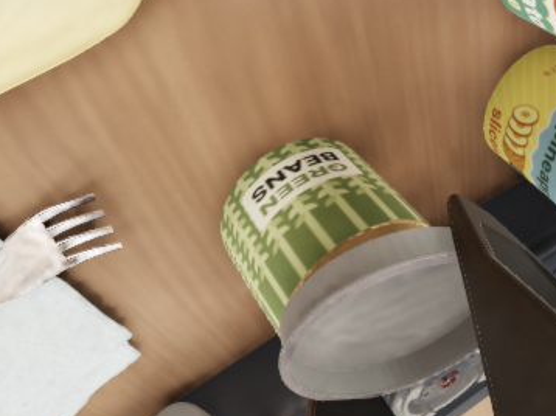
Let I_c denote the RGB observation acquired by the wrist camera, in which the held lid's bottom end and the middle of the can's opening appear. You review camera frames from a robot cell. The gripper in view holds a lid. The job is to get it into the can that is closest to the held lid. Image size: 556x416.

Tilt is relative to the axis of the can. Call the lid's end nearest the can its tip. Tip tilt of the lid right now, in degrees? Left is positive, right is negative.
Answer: -13.9°

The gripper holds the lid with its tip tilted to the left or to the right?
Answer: The tip is tilted to the right.

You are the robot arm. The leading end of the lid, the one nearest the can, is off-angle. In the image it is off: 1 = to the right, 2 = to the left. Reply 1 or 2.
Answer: 1

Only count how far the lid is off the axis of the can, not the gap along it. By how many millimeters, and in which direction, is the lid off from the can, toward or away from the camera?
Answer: 31.7 mm toward the camera

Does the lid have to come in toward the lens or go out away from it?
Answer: out
